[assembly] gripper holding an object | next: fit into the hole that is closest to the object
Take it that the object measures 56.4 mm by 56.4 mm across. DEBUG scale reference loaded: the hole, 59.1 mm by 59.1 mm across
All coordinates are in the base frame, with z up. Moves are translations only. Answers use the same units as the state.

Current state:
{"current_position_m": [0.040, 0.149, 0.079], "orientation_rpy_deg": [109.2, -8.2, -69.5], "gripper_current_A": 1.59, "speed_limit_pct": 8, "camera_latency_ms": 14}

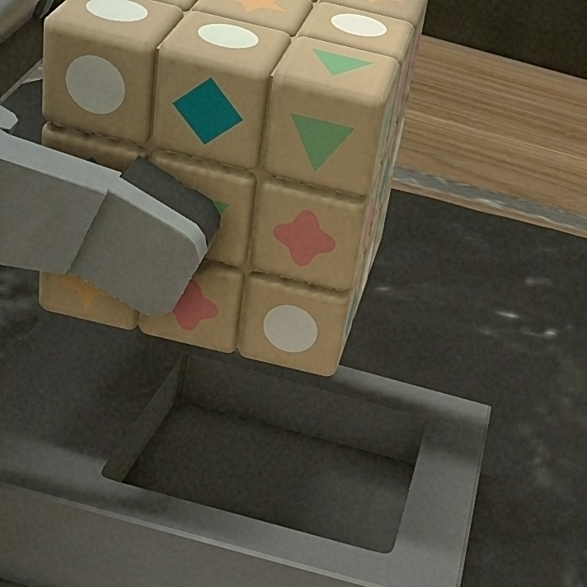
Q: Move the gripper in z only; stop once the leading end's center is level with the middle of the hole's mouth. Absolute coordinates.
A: [0.040, 0.149, 0.044]
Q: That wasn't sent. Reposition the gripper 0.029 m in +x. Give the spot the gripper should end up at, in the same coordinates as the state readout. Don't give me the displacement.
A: [0.069, 0.149, 0.079]
